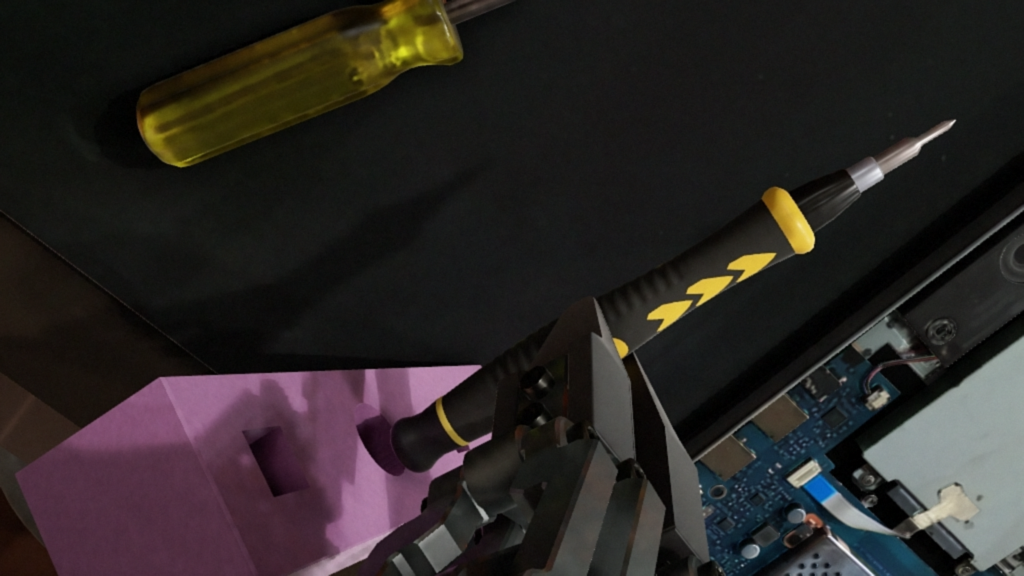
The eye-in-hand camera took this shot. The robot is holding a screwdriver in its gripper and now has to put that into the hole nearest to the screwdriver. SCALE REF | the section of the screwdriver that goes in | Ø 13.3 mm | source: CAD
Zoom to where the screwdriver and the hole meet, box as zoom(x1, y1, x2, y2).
zoom(350, 360, 530, 540)
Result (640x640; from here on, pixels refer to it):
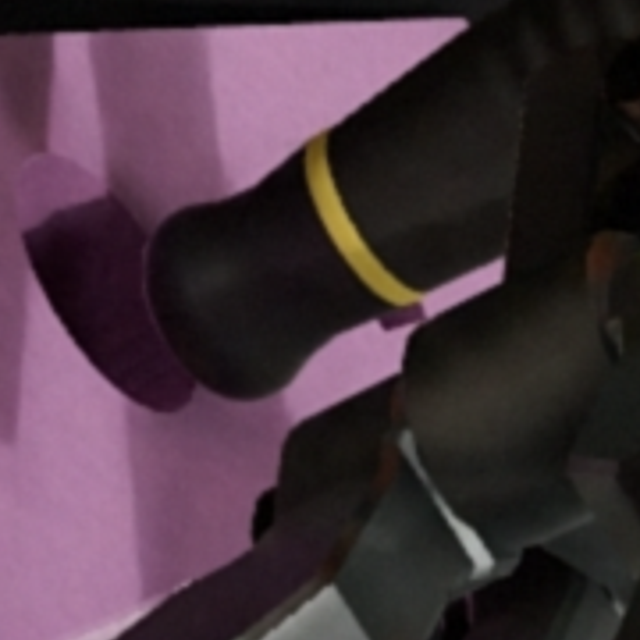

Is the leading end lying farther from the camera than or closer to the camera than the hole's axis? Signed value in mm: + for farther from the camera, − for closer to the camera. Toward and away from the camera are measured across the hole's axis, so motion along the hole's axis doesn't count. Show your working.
Leading end at (186, 325), hole at (107, 281)
Gap along the axis ≈ 1.1 mm
Pushed straight in, it lands at (172, 334)
Its miss has a component of 28.2 px farther from the camera
Scale that way ≈ 6.45 px/mm
Offset = 28.2 / 6.45 = 4.4 mm
Answer: 4.4

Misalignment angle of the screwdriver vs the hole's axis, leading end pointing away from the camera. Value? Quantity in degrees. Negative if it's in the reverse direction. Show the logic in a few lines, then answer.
If it were straight, the screwdriver would be seen about 67° from end-on
It's seen about 66° from end-on
Its back end leans 67 - 66 = 1° closer to the camera, so its leading end points farther from the camera
Answer: 1

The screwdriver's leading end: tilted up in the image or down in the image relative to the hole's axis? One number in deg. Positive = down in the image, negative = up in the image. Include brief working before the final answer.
Leading end at (186, 325)
20 mm back along its center line: (447, 169)
If it were straight, that would be at (448, 167)
The difference has a component of 1.0 px down in the image
At about 16.37 px/mm, that's 1.0 / 16.37 = 0.1 mm
Its back end leans asin(0.1 / 20) = 0° that way
Answer: 0

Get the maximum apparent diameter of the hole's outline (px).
294 px

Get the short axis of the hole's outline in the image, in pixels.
119 px

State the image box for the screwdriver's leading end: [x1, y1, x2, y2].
[126, 239, 245, 413]

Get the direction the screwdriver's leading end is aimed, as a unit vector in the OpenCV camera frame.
[-0.82, 0.52, 0.23]

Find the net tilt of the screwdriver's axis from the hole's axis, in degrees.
1°
